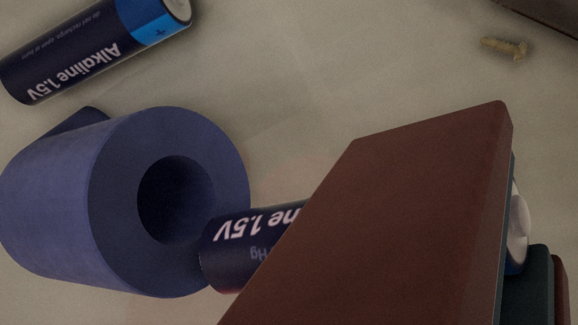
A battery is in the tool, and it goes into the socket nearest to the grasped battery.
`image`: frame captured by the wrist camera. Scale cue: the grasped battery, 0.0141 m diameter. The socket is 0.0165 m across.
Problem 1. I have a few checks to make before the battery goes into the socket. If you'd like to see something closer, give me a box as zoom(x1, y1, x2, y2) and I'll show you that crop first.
zoom(90, 65, 350, 325)
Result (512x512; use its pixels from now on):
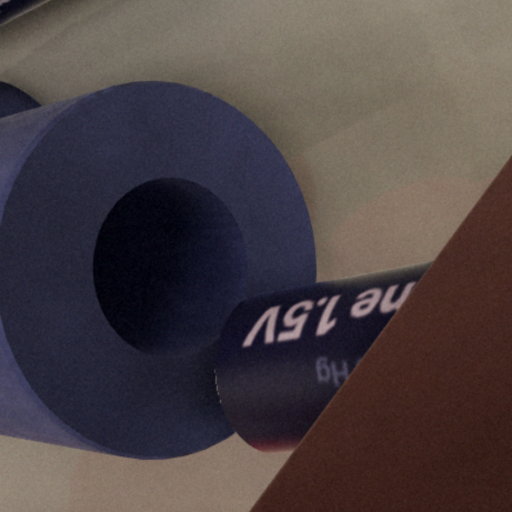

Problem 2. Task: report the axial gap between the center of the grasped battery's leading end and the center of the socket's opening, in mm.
7.9 mm

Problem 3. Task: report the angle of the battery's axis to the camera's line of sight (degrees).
47°

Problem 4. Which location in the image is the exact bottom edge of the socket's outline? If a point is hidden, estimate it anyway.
(171, 358)

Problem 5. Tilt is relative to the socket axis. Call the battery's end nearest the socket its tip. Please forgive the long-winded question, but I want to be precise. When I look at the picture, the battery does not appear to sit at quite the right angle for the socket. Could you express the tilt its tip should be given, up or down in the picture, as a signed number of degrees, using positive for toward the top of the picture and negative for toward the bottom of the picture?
+7°

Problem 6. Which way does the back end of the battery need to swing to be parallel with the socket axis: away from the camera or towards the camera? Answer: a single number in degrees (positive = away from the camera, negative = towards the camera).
-9

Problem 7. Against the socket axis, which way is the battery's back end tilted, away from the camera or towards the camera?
away

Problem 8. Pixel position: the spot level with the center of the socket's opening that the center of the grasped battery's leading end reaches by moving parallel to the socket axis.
(216, 369)

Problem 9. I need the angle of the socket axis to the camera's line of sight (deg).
33°

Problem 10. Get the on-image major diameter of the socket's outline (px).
180 px

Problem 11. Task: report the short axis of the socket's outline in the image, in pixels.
154 px

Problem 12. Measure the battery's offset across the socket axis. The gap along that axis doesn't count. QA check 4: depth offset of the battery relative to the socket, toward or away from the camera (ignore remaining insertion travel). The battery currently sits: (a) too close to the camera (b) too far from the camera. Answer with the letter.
b

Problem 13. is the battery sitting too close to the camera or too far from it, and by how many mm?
too far from the camera, 5.0 mm

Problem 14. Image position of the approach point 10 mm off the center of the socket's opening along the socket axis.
(239, 263)

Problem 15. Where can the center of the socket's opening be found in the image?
(174, 267)

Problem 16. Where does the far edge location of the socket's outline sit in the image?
(247, 270)
